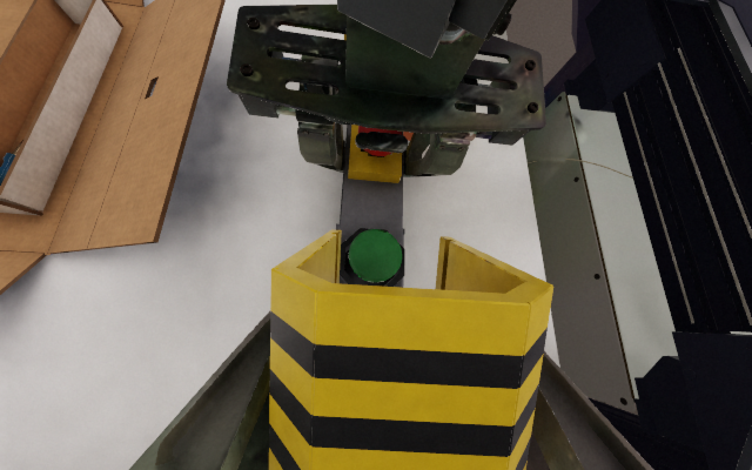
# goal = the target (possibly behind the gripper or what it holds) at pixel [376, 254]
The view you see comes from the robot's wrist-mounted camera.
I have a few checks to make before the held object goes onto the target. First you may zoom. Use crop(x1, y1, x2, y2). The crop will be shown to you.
crop(190, 30, 630, 470)
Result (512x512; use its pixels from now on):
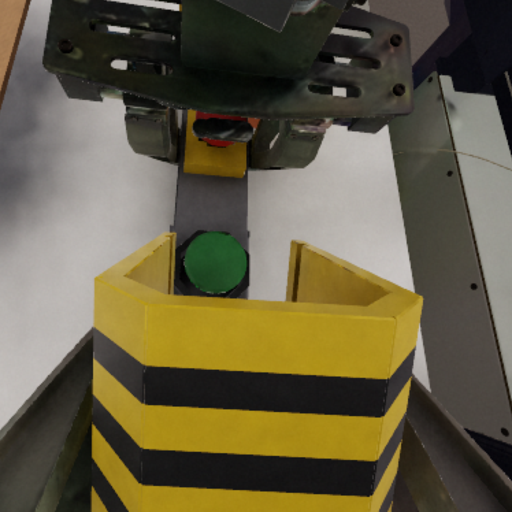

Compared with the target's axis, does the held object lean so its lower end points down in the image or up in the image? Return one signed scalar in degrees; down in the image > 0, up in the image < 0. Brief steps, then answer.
Lower end at (229, 293)
50 mm back along its center line: (238, 348)
If it were straight, that would be at (259, 274)
The difference has a component of 73.6 px down in the image
At about 3.74 px/mm, that's 73.6 / 3.74 = 19.7 mm
Its rear end leans asin(19.7 / 50) = 23° that way, so its lower end points up in the image
Final answer: -23

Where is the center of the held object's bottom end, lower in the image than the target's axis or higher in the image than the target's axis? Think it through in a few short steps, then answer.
Lower end at (229, 293), target at (216, 260)
Gap along the axis ≈ 18.1 mm
Pushed straight on, it lands at (223, 296)
Its miss has a component of 36.1 px down in the image
Scale that way ≈ 2.0 px/mm
Offset = 36.1 / 2.0 = 18.0 mm
Final answer: Lower

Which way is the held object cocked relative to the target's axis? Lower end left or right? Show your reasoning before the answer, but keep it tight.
Lower end at (229, 293)
50 mm back along its center line: (238, 348)
If it were straight, that would be at (259, 274)
The difference has a component of 19.5 px left
At about 3.56 px/mm, that's 19.5 / 3.56 = 5.5 mm
Its rear end leans asin(5.5 / 50) = 6° that way, so its lower end points right
Final answer: Right
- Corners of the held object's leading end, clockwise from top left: (164, 231), (302, 240), (291, 351), (159, 343)
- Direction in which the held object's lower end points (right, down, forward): [0.00, -0.13, 0.99]
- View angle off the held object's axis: 18 degrees
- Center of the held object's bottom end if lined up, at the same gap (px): (221, 252)
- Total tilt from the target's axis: 24 degrees
